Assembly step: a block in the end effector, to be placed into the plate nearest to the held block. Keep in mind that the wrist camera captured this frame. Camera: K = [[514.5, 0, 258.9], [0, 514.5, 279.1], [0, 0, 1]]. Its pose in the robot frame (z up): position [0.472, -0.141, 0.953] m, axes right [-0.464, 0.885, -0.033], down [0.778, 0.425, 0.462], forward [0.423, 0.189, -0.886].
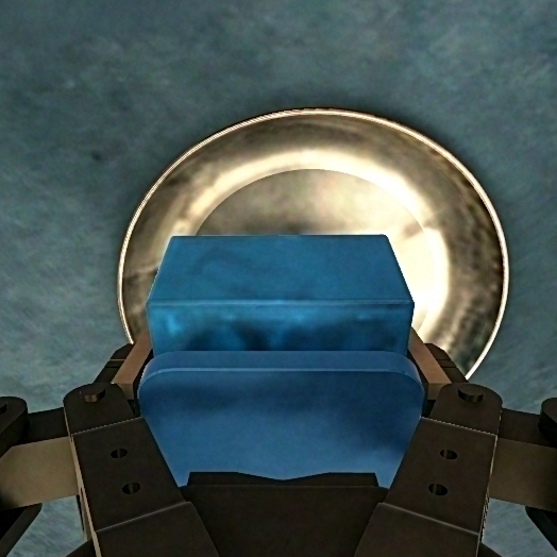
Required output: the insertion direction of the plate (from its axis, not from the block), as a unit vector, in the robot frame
[0.00, 0.00, -1.00]
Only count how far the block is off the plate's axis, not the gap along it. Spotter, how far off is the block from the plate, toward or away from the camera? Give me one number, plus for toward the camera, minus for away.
+7.1 mm
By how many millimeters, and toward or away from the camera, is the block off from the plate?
7.1 mm toward the camera.
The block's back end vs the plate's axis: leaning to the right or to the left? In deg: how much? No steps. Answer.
right, 0.1°
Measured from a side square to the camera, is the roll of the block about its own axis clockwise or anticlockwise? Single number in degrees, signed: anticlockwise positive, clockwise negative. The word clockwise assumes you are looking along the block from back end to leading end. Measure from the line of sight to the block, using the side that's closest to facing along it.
-0.4
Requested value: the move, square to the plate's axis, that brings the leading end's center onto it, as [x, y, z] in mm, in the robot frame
[0.3, 12.8, 0.0]
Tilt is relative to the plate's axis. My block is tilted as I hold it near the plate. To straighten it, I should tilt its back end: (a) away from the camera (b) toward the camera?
b
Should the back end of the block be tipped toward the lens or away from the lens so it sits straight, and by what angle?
Toward the lens, 4.5°
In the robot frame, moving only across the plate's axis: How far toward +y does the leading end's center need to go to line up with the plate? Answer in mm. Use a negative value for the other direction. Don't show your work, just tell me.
12.8
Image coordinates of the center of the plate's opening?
(309, 308)
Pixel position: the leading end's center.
(278, 321)
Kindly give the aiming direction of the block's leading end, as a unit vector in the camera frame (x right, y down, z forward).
[0.03, -0.53, 0.85]
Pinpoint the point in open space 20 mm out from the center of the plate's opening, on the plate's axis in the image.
(312, 340)
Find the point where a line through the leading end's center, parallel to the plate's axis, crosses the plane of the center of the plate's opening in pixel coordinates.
(278, 292)
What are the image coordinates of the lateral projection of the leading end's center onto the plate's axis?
(312, 338)
